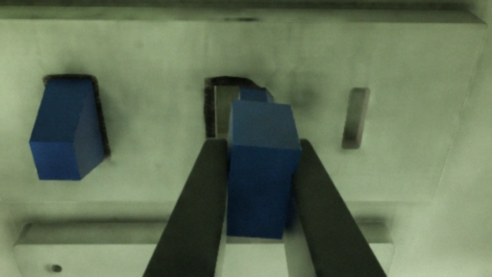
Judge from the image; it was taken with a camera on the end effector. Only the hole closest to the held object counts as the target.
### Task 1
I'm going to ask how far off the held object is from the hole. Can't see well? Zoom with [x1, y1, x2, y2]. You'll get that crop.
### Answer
[120, 30, 320, 230]
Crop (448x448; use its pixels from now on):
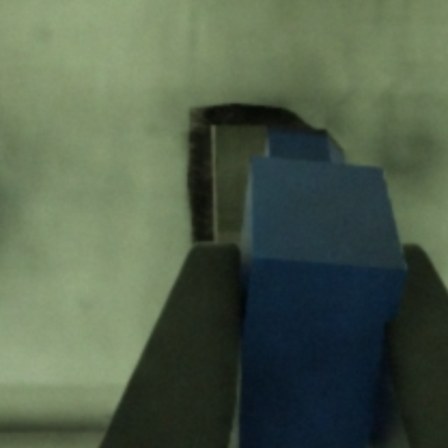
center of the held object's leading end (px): (296, 200)
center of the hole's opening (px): (259, 203)
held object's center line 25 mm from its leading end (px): (310, 357)
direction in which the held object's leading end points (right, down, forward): [-0.03, -0.55, 0.84]
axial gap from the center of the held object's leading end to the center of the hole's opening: 4 mm
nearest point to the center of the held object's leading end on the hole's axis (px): (259, 222)
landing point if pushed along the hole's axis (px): (295, 181)
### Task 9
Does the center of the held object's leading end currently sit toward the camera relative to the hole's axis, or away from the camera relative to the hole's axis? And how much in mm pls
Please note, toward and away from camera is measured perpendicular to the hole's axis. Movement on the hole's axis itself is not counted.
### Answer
toward, 2 mm
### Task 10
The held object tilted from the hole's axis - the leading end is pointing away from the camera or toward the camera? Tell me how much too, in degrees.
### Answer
0 deg
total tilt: 1 deg
